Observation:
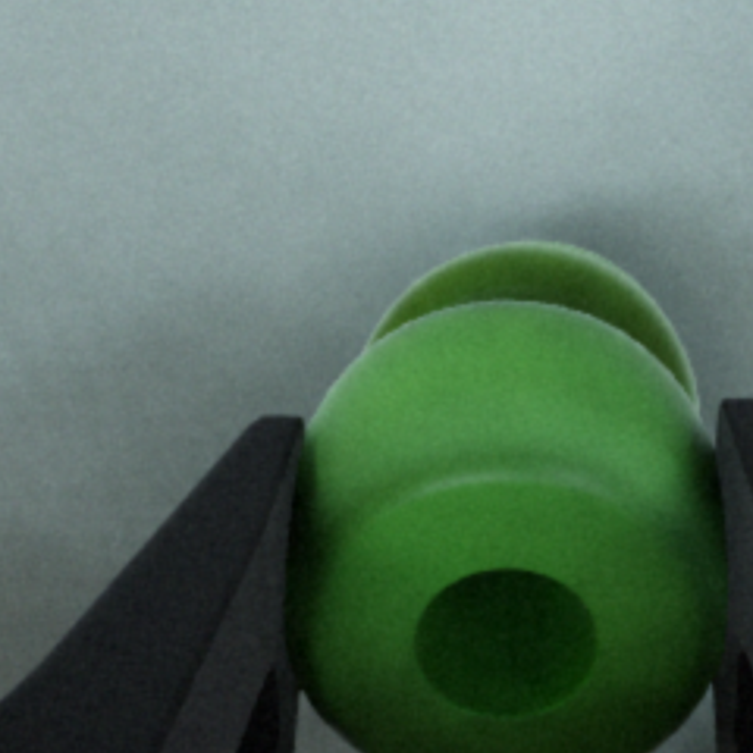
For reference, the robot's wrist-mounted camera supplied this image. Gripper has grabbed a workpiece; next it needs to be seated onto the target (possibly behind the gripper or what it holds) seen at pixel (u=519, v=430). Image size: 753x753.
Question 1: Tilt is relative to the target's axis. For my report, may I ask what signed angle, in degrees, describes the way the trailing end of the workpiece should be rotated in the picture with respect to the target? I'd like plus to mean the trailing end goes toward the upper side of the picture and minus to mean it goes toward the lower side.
+29°
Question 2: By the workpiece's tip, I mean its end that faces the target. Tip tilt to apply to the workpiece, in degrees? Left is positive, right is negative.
-3°
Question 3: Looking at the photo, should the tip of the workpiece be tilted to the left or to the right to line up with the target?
To the right.
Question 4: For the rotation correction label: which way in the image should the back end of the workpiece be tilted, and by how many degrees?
Left, 3°
